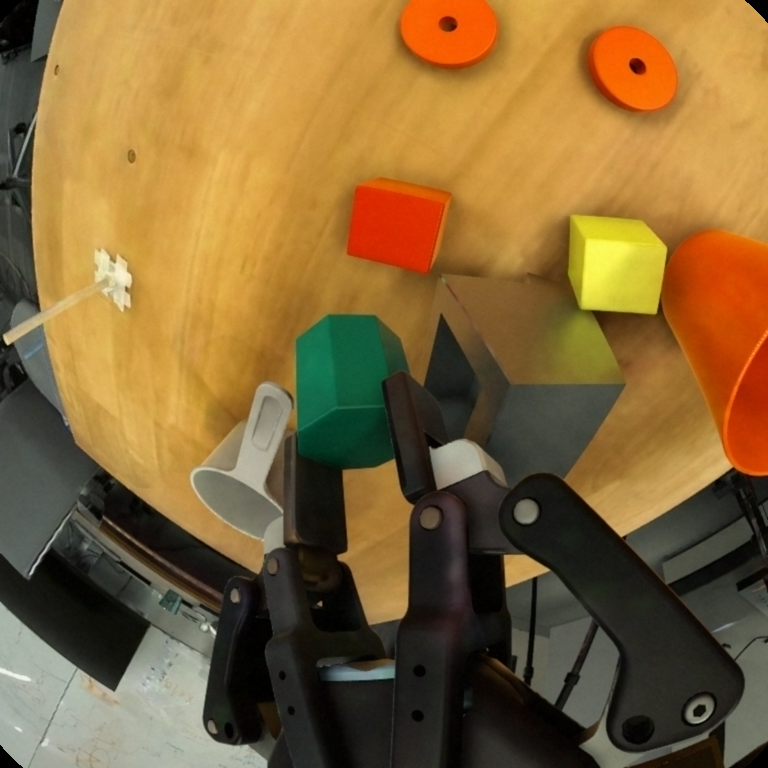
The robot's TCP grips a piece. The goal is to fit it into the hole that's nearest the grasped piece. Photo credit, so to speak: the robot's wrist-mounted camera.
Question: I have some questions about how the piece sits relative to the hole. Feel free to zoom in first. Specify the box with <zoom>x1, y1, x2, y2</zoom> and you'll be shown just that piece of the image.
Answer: <zoom>230, 260, 530, 560</zoom>
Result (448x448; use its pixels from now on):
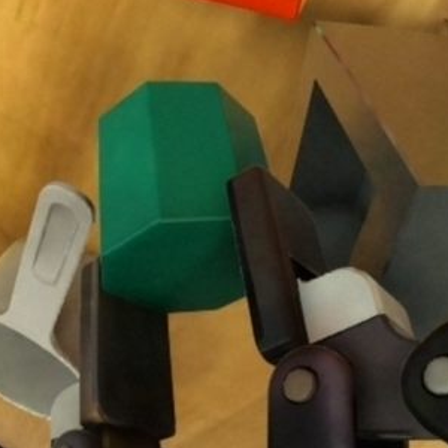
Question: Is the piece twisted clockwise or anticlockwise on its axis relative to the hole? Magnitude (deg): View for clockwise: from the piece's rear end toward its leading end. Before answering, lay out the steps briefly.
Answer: Across its leading end, its midline runs from (248, 138) to (282, 267)
Matched to the hole, that would run from (245, 148) to (285, 257)
So it's rolled about 11° clockwise
Final answer: 11° clockwise
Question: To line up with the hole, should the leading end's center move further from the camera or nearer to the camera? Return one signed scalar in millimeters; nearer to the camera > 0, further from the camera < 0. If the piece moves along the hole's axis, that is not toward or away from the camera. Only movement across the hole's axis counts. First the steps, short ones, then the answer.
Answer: Leading end at (263, 197), hole at (320, 199)
Gap along the axis ≈ 13.1 mm
Pushed straight in, it lands at (317, 196)
Its miss has a component of 3.0 px further from the camera
Scale that way ≈ 1.48 px/mm
Offset = 3.0 / 1.48 = 2.0 mm
Final answer: 2.0
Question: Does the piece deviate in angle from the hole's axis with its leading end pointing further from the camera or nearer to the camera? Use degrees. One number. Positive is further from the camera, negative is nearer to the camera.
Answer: 3
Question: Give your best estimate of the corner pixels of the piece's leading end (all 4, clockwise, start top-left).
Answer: (255, 111), (293, 243), (271, 288), (241, 162)
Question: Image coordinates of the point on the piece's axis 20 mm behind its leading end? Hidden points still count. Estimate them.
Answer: (177, 199)
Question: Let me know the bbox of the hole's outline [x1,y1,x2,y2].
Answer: [284, 77, 376, 325]
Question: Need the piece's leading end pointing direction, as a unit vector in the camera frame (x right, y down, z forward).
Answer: [0.97, -0.02, 0.24]
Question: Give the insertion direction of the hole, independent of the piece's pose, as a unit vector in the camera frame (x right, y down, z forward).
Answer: [0.98, 0.00, 0.19]
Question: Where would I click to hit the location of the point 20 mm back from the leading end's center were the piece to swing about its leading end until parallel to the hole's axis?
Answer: (176, 197)
